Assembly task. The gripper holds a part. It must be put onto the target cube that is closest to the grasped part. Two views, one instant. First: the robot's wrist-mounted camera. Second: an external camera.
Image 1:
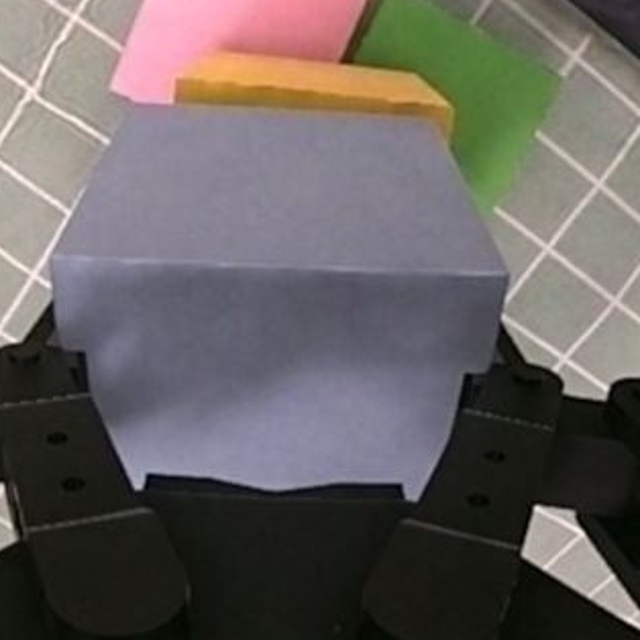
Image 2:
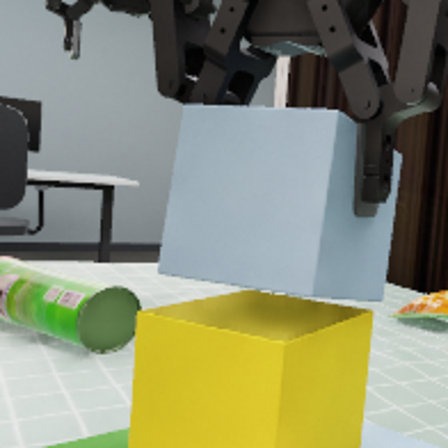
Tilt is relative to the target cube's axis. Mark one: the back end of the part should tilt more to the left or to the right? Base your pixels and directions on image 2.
left
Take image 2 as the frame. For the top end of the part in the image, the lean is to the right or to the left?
right
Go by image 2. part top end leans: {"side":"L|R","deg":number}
{"side":"R","deg":4}
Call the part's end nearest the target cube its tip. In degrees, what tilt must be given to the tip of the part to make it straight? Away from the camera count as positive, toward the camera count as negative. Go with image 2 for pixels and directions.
+9°
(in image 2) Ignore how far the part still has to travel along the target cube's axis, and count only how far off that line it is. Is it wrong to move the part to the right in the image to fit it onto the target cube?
Yes
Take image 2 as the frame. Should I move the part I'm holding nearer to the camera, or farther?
I should move it farther.
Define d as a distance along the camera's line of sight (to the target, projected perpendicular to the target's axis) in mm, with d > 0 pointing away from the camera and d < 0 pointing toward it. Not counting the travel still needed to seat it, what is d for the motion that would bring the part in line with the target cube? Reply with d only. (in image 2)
2
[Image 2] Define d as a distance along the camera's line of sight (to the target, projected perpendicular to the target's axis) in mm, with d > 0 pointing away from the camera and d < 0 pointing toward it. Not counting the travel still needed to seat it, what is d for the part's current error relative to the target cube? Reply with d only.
-2
